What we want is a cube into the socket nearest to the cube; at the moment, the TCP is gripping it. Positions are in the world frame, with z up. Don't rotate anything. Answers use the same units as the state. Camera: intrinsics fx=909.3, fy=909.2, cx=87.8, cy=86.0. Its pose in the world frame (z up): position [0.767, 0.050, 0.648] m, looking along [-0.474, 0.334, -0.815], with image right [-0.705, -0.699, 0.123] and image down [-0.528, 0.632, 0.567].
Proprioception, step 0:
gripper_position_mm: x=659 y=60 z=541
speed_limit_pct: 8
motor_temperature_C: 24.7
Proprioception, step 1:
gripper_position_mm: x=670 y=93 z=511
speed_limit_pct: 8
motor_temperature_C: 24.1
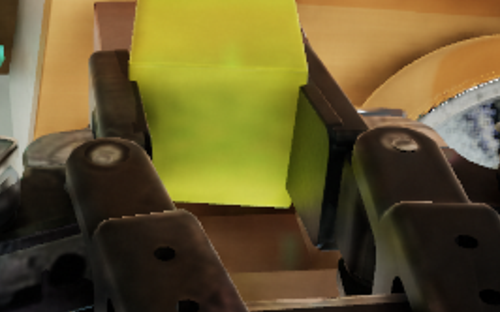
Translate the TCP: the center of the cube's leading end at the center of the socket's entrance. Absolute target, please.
x=655 y=97 z=513
